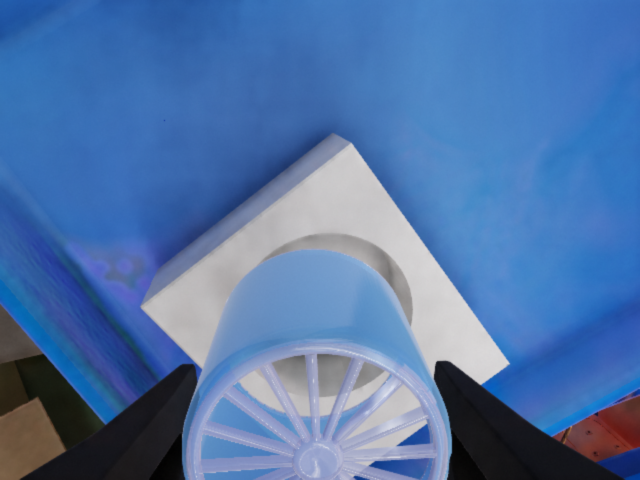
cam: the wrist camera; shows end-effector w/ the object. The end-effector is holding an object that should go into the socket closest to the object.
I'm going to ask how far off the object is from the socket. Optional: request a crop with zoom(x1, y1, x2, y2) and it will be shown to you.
zoom(100, 110, 470, 480)
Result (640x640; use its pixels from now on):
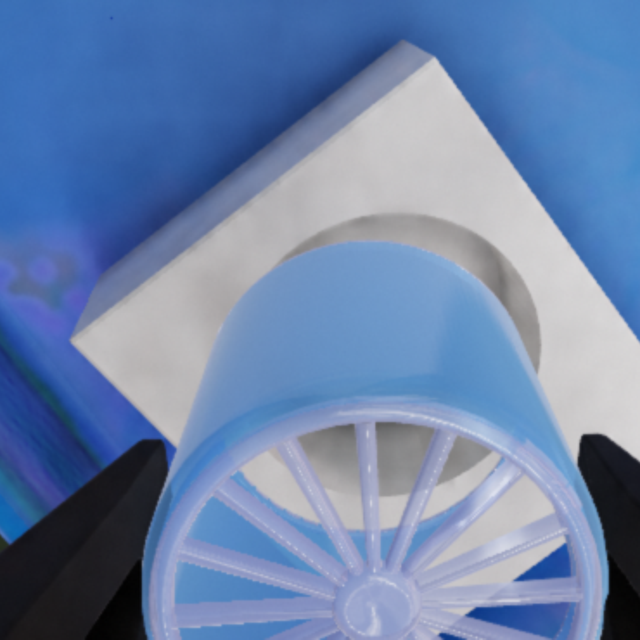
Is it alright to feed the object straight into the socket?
Not yet. Tilt the object's back end 5° right and 3° away from the camera, pivoting on its leading end. Shift the object 5.8 mm right and 5.7 mm away from the camera. Then push it straight in.
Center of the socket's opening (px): (390, 361)
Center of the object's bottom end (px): (368, 395)
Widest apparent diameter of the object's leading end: 324 px
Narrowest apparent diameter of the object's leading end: 295 px
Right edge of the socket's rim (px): (537, 315)
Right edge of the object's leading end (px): (525, 352)
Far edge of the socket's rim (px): (429, 488)
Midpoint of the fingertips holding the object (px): (373, 473)
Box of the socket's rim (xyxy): [233, 212, 540, 496]
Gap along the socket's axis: 20.6 mm
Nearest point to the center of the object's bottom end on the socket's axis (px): (408, 412)
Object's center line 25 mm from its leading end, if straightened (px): (389, 475)
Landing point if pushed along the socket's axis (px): (355, 345)
